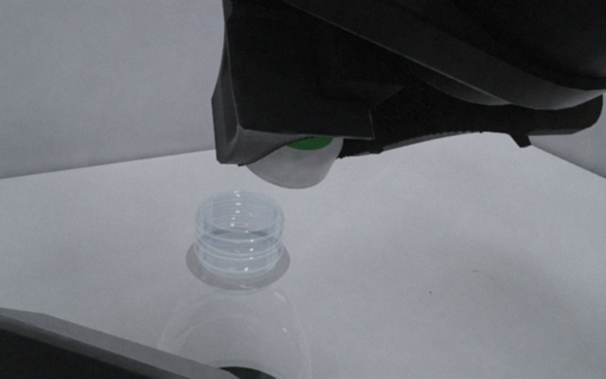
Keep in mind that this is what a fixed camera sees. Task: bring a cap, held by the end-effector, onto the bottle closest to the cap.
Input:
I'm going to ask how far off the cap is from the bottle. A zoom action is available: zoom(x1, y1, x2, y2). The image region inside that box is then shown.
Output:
zoom(160, 40, 390, 270)
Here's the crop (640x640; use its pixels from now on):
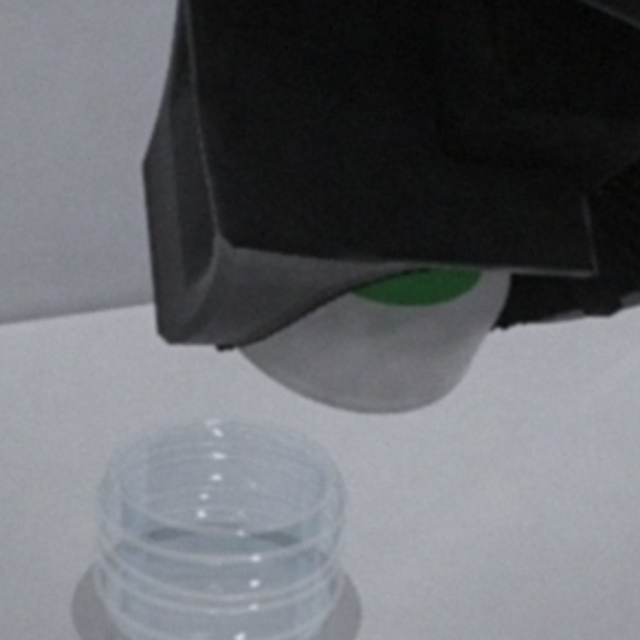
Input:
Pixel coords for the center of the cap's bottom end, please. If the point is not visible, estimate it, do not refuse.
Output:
(342, 304)
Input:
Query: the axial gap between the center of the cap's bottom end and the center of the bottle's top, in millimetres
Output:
14.8
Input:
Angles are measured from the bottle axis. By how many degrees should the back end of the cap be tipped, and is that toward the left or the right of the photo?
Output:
15°, toward the left.
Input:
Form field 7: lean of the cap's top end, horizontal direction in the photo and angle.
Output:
Right, 15°
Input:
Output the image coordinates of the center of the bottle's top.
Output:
(224, 468)
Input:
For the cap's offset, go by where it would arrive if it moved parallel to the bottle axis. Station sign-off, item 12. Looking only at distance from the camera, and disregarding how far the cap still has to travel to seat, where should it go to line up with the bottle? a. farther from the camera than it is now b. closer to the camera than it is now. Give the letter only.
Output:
b
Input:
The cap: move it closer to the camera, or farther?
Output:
Closer
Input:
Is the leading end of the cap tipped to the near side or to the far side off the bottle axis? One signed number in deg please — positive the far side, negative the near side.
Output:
20
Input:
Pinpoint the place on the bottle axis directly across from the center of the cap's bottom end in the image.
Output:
(230, 344)
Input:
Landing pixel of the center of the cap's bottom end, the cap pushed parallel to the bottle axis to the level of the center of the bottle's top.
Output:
(332, 421)
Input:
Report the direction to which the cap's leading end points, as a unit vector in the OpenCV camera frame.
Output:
[-0.35, 0.62, 0.70]
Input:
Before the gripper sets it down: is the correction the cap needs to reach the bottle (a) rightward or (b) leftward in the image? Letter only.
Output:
b
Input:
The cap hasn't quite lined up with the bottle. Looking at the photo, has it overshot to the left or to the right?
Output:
It has overshot to the right.
